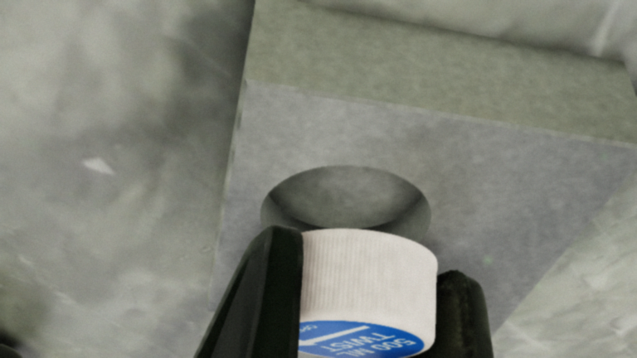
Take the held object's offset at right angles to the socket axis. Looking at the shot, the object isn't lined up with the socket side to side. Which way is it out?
Right
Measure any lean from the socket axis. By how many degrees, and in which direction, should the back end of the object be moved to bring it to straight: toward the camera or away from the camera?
12°, toward the camera
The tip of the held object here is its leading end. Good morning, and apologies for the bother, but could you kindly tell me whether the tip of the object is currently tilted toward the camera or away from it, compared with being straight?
Toward
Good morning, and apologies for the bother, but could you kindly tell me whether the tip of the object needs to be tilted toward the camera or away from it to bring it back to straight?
Away
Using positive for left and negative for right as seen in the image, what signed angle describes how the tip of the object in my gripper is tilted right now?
-3°
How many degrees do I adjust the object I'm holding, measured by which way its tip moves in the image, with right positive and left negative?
-3°
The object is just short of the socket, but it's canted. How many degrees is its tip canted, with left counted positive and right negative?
-3°
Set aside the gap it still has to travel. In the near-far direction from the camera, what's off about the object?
It's too far from the camera.
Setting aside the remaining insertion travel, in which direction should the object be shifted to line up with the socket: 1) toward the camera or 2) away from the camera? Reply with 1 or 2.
1
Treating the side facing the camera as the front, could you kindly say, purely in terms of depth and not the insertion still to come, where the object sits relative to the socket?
Behind it
